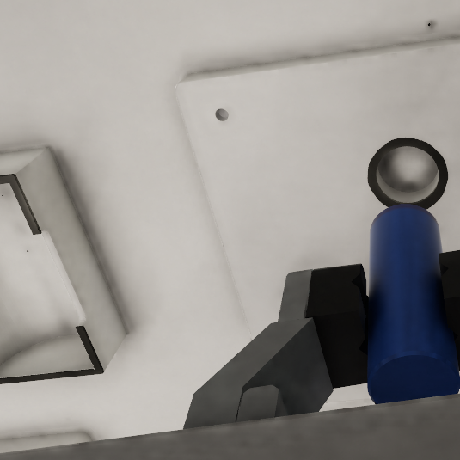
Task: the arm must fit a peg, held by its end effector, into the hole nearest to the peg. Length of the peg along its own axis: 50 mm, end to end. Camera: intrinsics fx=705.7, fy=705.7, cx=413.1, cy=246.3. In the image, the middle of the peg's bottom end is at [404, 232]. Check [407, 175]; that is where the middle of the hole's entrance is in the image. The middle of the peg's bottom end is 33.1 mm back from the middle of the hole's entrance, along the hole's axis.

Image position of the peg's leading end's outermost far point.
[402, 261]
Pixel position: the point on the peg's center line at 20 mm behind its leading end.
[407, 284]
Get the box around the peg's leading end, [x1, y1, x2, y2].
[369, 202, 439, 261]
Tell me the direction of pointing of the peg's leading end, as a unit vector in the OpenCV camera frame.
[-0.04, -0.56, 0.83]
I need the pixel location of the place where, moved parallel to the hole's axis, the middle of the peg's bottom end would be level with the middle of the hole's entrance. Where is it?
[407, 175]
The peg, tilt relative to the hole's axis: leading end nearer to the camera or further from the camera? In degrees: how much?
nearer, 4°
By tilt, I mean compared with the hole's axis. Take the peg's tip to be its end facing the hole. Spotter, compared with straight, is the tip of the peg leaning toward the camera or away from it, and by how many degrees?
Toward the camera, 4°
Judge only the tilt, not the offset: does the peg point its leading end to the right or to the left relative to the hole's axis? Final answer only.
left
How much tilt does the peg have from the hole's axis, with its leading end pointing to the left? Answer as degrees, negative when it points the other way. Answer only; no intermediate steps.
4
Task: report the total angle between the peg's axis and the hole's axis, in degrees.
6°
